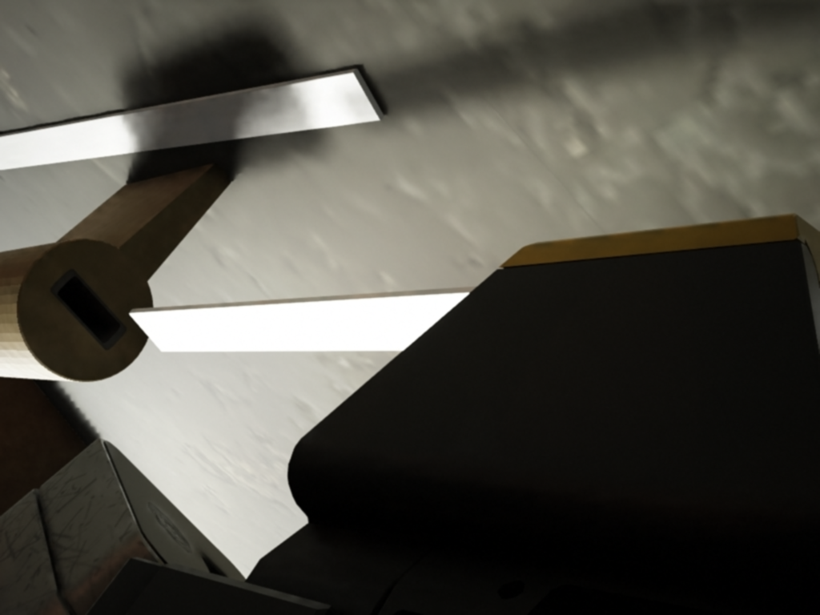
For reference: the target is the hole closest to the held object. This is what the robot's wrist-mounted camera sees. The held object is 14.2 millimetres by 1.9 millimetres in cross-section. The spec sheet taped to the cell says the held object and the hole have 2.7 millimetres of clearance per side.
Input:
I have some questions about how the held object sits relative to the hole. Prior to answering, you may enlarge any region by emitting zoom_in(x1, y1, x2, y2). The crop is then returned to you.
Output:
zoom_in(20, 240, 250, 470)
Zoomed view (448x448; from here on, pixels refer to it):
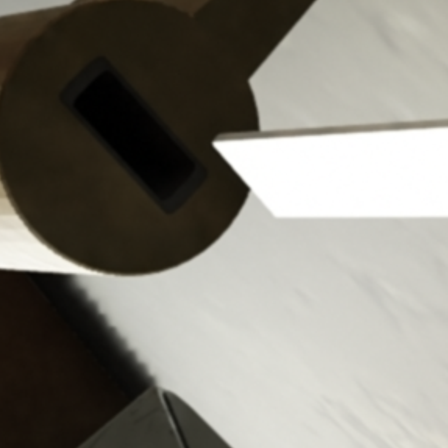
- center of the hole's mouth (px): [135, 136]
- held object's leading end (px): [249, 175]
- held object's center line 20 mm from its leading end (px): [329, 172]
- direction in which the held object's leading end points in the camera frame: [-0.70, 0.03, 0.71]
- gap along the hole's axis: 21.0 mm
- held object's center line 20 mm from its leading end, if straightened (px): [327, 174]
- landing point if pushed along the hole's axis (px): [176, 176]
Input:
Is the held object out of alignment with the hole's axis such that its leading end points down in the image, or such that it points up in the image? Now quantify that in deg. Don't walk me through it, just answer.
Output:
0.5° down
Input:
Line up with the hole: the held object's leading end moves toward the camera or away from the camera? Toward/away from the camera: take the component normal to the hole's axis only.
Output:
toward
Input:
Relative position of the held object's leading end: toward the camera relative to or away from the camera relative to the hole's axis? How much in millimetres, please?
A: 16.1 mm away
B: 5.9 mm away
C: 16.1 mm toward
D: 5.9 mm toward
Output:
B
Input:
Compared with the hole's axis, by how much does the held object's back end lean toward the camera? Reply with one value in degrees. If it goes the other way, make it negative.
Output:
-0.9
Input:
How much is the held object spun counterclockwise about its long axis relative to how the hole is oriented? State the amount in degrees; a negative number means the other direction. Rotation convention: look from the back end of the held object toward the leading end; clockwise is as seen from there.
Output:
-0.9
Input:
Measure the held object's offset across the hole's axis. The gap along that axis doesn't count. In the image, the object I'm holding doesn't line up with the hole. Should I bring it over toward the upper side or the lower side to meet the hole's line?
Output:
upper
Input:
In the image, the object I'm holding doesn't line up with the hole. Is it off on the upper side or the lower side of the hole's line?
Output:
lower
